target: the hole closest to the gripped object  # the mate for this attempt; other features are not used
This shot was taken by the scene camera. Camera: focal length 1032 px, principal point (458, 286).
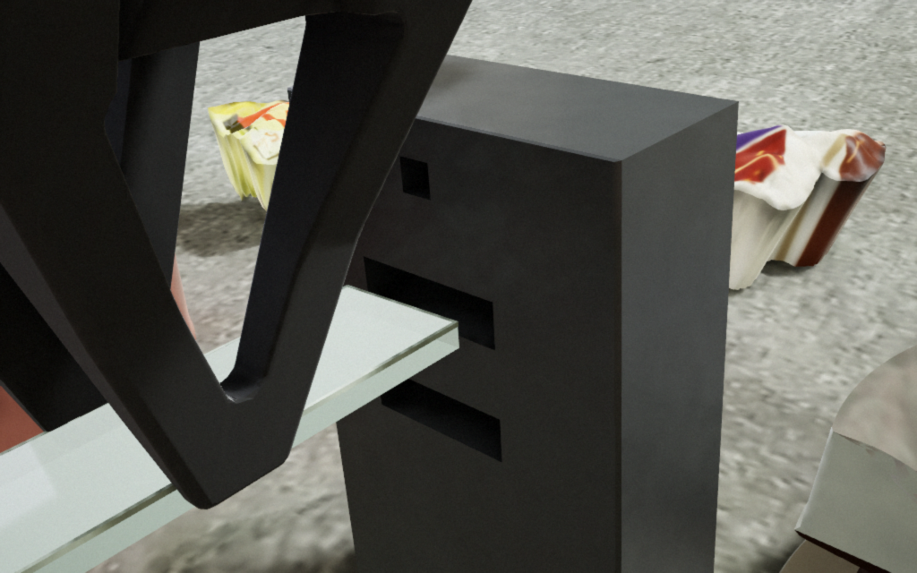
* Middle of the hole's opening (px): (426, 301)
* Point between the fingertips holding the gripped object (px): (169, 453)
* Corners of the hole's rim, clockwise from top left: (363, 256), (492, 302), (495, 350), (368, 300)
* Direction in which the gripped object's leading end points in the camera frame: [0.65, -0.35, 0.67]
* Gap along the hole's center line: 0.2 cm
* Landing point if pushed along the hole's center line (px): (408, 311)
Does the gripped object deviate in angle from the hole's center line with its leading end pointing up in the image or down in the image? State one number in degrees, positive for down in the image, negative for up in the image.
0
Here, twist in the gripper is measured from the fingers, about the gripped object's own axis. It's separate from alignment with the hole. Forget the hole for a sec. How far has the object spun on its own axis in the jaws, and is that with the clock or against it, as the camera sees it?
2 degrees against the clock
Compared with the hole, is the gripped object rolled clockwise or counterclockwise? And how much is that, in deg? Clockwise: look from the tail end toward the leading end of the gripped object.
1° counterclockwise
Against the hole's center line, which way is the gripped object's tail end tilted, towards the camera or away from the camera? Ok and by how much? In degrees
3° towards
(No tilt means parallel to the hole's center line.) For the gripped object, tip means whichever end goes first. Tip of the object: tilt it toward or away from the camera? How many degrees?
Toward, 3°
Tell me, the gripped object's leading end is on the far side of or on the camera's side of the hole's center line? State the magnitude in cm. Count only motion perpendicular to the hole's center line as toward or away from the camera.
0.6 cm to the far side
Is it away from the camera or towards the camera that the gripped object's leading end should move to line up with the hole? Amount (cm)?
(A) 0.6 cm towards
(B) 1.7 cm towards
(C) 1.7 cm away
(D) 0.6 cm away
A
